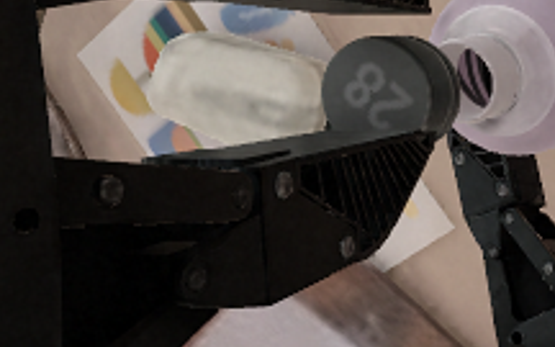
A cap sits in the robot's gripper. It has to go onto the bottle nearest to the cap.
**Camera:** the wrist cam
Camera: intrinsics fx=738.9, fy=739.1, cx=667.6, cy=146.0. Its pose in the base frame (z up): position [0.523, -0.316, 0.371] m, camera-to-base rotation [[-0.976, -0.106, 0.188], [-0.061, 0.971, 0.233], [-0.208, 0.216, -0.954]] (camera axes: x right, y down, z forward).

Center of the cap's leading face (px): (407, 93)
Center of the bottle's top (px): (458, 82)
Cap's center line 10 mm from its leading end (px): (389, 94)
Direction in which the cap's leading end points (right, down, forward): [0.12, -0.12, 0.99]
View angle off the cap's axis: 26°
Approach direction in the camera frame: [0.21, -0.22, 0.95]
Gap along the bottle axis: 20 mm
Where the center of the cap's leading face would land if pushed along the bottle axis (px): (445, 82)
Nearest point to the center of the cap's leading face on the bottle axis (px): (422, 93)
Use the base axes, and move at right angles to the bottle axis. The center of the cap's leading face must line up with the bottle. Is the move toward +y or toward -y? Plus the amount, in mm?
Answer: 0 mm
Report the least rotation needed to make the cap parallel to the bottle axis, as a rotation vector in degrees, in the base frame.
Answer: [-6, 5, 0]
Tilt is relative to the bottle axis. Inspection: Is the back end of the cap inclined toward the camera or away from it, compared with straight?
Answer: The back end is inclined 7° toward the camera.
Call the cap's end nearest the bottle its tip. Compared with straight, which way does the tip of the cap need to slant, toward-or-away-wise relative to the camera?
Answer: Toward the camera
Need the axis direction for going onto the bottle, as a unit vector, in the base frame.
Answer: [0.00, 0.00, -1.00]
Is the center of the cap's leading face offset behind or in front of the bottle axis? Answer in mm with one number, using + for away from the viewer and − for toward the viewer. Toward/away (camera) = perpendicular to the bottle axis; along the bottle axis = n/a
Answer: 4
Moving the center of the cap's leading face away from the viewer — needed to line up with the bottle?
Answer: No
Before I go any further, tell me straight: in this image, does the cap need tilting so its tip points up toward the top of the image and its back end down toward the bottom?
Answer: Yes
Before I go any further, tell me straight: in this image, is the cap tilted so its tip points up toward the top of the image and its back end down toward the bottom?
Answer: No
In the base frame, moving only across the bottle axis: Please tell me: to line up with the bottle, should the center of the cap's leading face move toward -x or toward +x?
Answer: -x
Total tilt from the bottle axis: 8°
